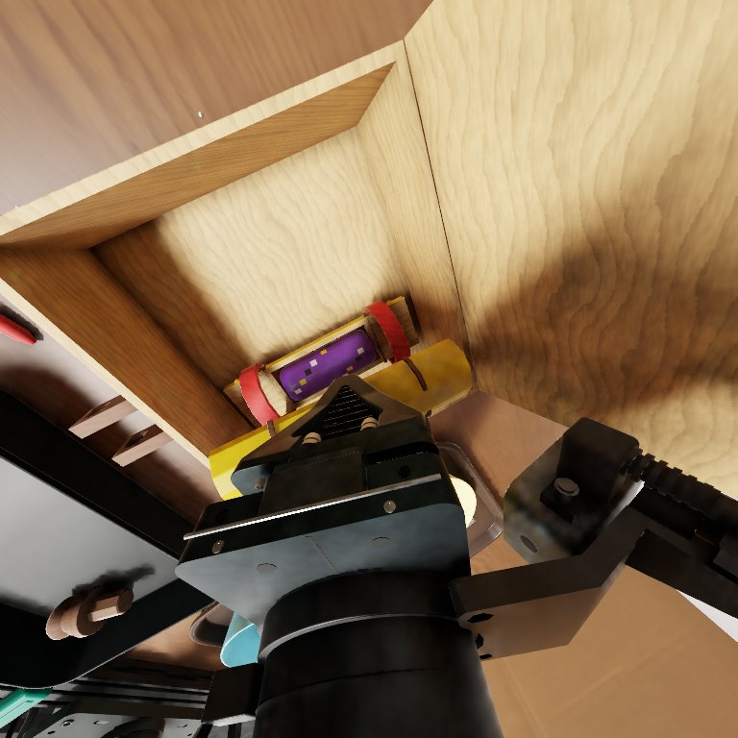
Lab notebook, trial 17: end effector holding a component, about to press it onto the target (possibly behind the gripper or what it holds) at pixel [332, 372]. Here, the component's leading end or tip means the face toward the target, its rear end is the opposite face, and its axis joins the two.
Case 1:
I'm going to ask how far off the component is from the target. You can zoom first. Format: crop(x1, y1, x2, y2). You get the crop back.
crop(200, 230, 550, 580)
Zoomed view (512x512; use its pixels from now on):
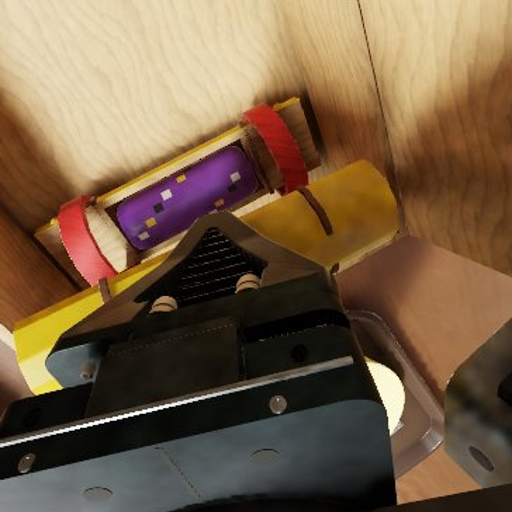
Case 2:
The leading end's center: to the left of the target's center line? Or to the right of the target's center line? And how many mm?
Right, 2.0 mm
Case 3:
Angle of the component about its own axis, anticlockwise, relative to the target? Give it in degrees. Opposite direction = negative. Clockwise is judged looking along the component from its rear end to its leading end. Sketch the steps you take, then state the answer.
Across its leading end, its midline runs from [46, 358] to [366, 197]
Matched to the target, that would run from [60, 371] to [364, 182]
So it's rolled about 7° clockwise
So: -7
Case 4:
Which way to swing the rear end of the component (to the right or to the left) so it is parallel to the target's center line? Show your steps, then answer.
Leading end at [222, 270]
10 mm back along its center line: [231, 283]
If it were straight, that would be at [228, 284]
The difference has a component of 2.5 px to the right
At about 2.5 px/mm, that's 2.5 / 2.5 = 1.0 mm
Its rear end leans asin(1.0 / 10) = 6° that way, so its leading end points to the left
So: Left
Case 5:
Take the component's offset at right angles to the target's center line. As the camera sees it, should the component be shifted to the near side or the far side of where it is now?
the near side
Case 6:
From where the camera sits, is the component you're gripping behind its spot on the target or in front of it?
Behind
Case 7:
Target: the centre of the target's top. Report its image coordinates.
[193, 209]
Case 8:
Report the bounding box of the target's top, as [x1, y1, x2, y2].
[135, 174, 250, 244]
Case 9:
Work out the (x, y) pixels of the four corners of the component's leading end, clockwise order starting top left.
[11, 319], [361, 155], [371, 235], [75, 391]
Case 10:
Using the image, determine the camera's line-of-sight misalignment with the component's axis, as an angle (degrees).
39°
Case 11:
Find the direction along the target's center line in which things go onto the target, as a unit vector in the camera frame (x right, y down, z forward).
[-0.29, -0.42, 0.86]
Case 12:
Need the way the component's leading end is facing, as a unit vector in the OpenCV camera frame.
[-0.39, -0.40, 0.83]
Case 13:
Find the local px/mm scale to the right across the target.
2.0
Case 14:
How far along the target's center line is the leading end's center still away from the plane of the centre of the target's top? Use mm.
40.1 mm
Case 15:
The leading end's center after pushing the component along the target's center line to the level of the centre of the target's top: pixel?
[205, 226]
